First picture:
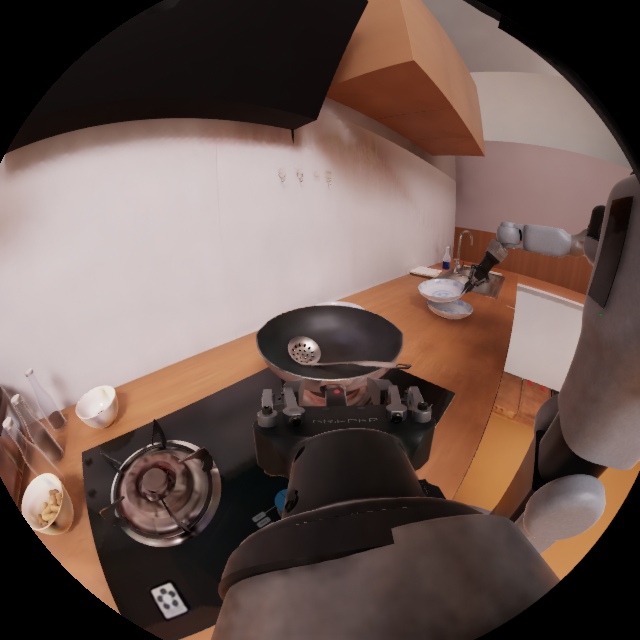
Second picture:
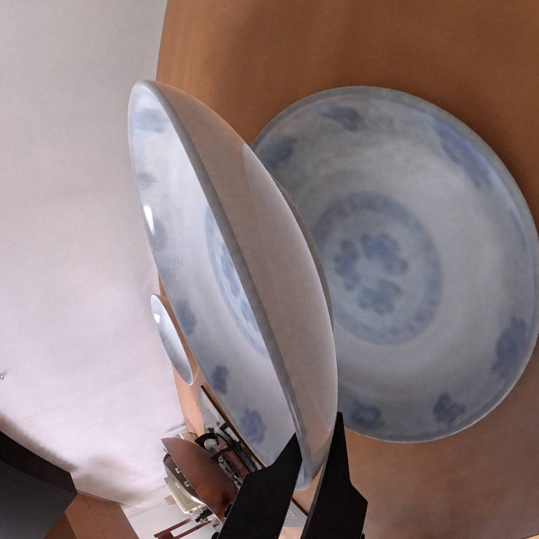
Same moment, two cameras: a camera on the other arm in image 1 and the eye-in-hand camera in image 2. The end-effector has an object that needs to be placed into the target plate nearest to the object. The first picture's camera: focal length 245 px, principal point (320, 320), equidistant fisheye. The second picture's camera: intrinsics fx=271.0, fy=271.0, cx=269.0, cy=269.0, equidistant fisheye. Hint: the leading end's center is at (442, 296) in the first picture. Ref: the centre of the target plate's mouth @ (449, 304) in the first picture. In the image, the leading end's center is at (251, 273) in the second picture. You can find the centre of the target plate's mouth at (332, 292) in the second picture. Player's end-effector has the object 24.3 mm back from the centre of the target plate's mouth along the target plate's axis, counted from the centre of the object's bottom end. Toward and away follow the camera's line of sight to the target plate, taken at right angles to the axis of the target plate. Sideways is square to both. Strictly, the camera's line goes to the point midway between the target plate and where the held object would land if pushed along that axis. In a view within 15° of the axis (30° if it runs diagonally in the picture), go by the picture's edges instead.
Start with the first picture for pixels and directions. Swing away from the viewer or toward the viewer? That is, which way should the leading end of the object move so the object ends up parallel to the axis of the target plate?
toward
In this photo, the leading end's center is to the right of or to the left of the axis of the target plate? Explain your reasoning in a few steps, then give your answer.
Leading end at (442, 296), target plate at (449, 304)
Gap along the axis ≈ 24.3 mm
Pushed straight in, it lands at (441, 302)
Its miss has a component of 8.9 px to the left
Scale that way ≈ 0.24 px/mm
Offset = 8.9 / 0.24 = 37.1 mm
=> left
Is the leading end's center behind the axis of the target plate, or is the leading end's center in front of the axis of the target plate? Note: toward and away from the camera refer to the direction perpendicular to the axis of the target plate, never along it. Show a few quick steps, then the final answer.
The first picture: leading end at (442, 296), target plate at (449, 304)
The second picture: leading end at (251, 273), target plate at (332, 292)
Let g be the gap along the axis, d the offset away from the first picture's camera, and s the offset to the right in the first picture
s ≈ -37.4 mm
In the first picture it looks 24.4 mm out along the axis: 0.95 g + 0.31 d + 0.01 s = 24.4
In the second picture it looks 33.6 mm out along the axis: 0.7 g - 0.5 d - 0.51 s = 33.6
Solving: g = 24.4 mm, d = 5.1 mm
=> behind
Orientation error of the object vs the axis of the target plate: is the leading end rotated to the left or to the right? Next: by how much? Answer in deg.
7° right
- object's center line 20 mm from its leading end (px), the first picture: (442, 292)
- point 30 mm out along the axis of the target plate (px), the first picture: (451, 297)
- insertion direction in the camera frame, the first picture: [0.02, 0.91, 0.41]
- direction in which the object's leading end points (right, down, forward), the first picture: [0.20, 0.87, 0.44]
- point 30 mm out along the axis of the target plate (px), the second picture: (291, 314)
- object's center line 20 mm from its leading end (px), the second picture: (218, 286)
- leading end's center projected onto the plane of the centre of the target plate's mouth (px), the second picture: (284, 261)
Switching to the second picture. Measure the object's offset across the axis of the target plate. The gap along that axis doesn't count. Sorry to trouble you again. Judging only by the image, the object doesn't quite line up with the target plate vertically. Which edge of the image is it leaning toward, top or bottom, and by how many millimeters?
Top, 26.4 mm
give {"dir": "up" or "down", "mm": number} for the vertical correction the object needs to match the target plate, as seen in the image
{"dir": "down", "mm": 26.4}
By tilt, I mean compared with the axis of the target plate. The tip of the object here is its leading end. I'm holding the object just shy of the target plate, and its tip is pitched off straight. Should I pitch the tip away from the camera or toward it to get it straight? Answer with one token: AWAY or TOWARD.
AWAY
